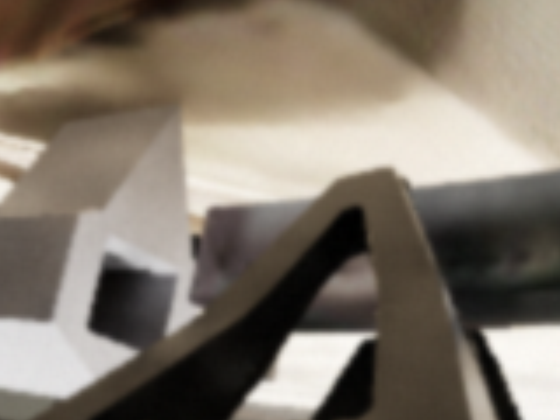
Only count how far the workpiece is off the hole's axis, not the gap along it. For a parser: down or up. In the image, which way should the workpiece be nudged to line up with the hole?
down
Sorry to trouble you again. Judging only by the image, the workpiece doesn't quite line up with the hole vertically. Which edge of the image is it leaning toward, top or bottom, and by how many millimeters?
Top, 5.5 mm
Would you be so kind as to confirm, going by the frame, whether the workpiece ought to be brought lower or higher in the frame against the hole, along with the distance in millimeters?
Lower, 5.5 mm
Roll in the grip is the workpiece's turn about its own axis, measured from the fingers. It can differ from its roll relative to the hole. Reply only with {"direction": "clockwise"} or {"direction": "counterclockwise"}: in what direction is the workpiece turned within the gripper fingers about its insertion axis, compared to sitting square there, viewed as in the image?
{"direction": "counterclockwise"}
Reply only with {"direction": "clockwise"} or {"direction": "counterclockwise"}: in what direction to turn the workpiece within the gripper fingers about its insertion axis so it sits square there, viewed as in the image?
{"direction": "clockwise"}
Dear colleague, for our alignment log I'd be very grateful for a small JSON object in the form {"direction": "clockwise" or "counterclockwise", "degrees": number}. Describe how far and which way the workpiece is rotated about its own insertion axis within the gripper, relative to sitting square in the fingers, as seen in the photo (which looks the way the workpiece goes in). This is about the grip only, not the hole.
{"direction": "counterclockwise", "degrees": 21.2}
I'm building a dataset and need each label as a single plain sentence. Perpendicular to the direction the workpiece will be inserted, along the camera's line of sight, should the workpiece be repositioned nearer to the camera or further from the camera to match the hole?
It should be repositioned further from the camera.
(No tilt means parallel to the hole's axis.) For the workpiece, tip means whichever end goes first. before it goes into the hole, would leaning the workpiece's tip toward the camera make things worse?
yes
